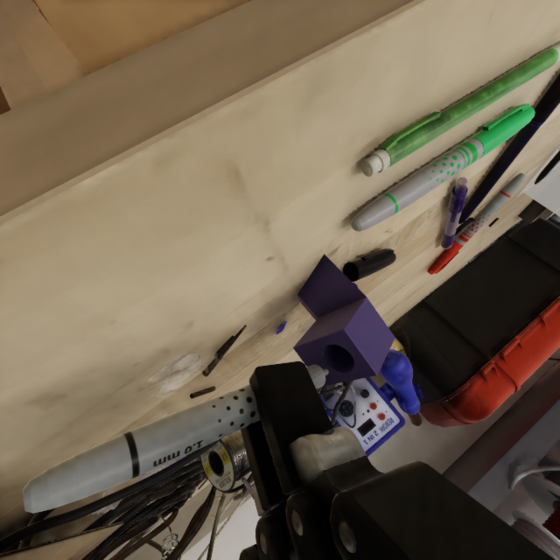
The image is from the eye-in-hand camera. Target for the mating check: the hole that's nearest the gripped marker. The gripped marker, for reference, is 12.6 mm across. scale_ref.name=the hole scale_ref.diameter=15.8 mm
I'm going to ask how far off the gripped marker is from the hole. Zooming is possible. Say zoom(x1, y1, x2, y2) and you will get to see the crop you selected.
zoom(280, 300, 380, 400)
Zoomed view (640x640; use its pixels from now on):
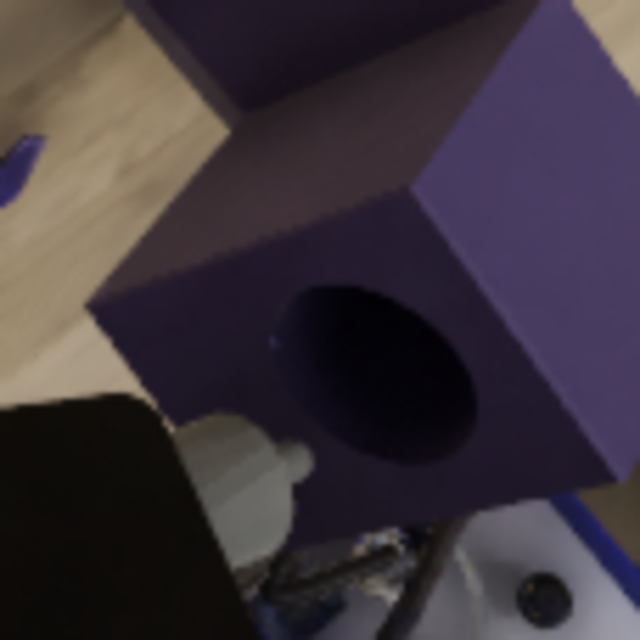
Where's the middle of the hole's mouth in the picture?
[371, 375]
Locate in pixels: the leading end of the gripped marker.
[305, 455]
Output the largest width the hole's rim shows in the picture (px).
230
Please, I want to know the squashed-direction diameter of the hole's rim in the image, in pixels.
148
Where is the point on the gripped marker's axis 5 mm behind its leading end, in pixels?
[256, 476]
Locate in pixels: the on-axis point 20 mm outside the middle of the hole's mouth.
[246, 570]
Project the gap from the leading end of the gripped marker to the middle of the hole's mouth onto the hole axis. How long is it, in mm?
8.7 mm
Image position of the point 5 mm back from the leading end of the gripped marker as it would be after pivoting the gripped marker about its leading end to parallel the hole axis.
[273, 504]
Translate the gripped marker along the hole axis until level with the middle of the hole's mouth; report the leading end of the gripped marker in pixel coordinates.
[357, 376]
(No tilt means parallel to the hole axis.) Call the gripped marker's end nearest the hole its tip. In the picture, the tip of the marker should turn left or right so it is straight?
left
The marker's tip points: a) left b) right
b
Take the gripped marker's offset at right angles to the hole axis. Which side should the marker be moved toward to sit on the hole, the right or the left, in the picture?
right
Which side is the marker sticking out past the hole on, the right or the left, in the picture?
left
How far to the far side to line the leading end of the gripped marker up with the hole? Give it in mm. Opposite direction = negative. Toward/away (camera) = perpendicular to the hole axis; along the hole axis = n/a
-1.0
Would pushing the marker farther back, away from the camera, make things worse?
Yes
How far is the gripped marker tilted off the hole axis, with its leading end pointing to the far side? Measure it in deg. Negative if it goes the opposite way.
9
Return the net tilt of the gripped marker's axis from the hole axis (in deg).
25
